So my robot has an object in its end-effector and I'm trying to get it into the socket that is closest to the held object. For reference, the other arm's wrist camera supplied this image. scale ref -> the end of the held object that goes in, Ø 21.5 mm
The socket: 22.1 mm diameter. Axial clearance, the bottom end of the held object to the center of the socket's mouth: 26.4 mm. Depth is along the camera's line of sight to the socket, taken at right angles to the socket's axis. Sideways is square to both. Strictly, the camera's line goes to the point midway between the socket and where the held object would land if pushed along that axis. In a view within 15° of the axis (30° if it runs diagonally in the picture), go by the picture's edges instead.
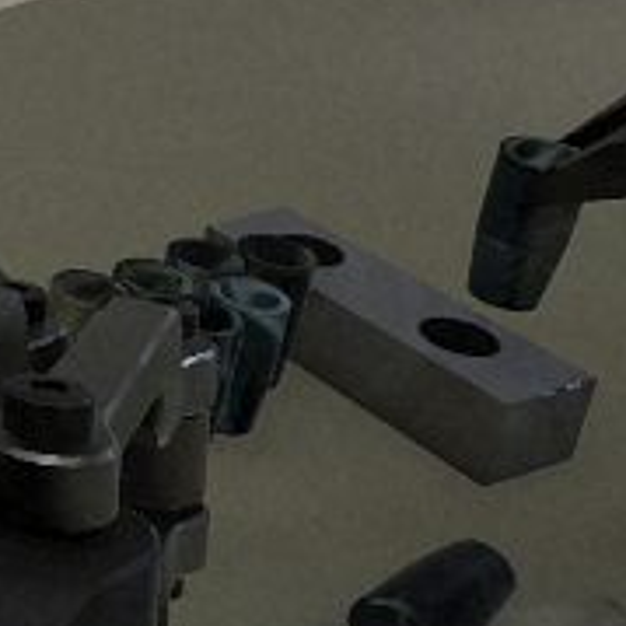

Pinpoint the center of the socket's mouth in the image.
(459, 336)
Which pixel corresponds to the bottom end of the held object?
(502, 294)
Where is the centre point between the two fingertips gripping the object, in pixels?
(527, 183)
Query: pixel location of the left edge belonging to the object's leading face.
(466, 284)
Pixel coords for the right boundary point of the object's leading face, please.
(539, 305)
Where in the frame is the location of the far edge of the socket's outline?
(464, 321)
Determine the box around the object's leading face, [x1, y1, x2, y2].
[465, 277, 539, 312]
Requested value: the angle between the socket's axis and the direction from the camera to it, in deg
60°
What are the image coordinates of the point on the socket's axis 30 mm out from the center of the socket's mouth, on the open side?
(481, 261)
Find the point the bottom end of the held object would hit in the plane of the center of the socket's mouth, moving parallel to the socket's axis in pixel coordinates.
(481, 361)
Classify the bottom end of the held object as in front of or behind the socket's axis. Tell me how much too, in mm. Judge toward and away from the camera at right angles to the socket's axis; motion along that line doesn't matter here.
Hard to tell from this view: somewhere between 16.0 mm in front and 5.0 mm in front. A closer look or another angle would help.
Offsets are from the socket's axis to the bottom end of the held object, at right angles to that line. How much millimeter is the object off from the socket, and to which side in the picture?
7.6 mm to the right
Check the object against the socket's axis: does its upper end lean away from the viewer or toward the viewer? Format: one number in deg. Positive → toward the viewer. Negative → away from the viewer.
1
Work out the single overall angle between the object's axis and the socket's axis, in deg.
1°
